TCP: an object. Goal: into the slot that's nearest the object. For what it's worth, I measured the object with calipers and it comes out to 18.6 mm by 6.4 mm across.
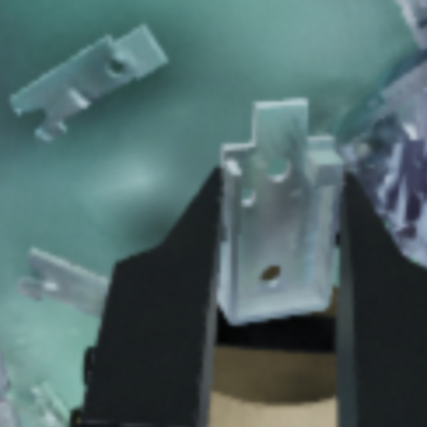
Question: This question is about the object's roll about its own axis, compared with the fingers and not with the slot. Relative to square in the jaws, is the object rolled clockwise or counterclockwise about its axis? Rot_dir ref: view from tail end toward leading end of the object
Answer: Counterclockwise
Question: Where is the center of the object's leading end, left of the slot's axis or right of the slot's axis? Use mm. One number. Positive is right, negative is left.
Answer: -0.5
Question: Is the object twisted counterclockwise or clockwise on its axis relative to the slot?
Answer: Counterclockwise
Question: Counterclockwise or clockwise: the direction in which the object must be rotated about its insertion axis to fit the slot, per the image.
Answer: clockwise
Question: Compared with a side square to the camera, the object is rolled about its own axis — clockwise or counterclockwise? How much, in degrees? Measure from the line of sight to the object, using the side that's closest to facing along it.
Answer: 21.1° counterclockwise
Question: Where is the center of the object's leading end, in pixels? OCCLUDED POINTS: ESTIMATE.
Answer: (273, 306)
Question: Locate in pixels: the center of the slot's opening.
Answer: (274, 331)
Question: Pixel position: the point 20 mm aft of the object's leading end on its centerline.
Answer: (280, 208)
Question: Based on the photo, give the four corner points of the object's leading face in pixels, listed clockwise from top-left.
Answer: (217, 304), (316, 288), (329, 309), (228, 325)
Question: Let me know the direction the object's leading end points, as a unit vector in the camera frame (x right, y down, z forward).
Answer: [-0.07, 0.90, 0.43]
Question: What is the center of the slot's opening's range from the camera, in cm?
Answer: 15.5 cm
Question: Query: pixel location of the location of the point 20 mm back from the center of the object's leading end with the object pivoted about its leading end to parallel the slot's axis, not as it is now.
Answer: (282, 206)
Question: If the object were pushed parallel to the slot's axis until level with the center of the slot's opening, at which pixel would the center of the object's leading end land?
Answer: (271, 334)
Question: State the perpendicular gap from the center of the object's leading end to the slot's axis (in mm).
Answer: 1.0
